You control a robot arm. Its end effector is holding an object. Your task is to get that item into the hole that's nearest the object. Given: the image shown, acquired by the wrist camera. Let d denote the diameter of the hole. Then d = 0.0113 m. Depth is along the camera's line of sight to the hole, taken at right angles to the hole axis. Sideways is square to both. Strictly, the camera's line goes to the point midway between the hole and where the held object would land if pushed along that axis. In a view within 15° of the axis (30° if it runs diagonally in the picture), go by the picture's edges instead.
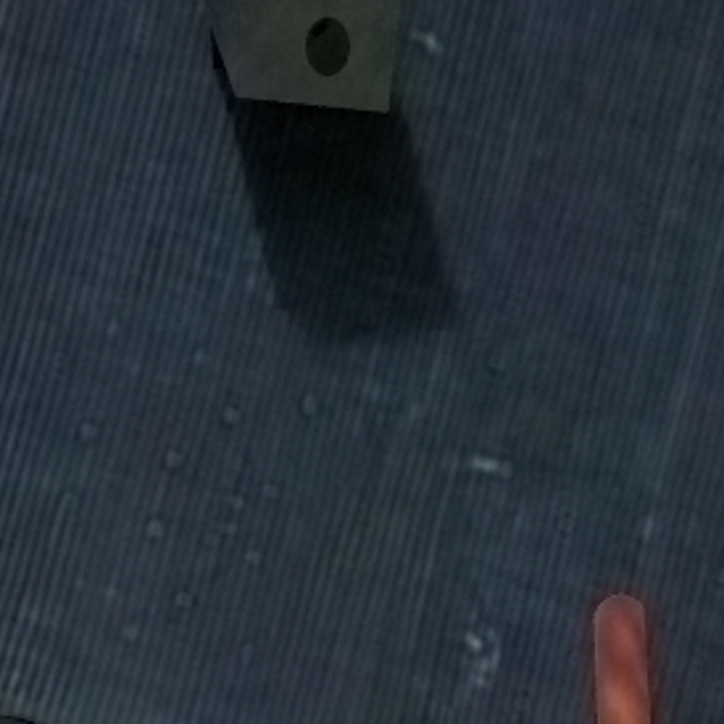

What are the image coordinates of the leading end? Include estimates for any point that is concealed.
(618, 615)
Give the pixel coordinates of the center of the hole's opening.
(327, 47)
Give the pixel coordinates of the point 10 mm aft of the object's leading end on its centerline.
(620, 655)
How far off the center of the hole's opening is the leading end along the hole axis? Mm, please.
228.3 mm
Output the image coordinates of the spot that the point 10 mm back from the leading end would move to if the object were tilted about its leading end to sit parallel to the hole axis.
(635, 653)
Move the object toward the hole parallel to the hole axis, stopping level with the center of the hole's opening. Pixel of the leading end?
(351, 24)
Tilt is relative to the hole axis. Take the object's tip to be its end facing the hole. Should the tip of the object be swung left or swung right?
It should be swung left.
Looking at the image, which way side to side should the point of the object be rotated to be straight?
Left
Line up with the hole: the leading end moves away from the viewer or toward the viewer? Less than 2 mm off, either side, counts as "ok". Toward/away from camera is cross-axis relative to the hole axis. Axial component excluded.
ok
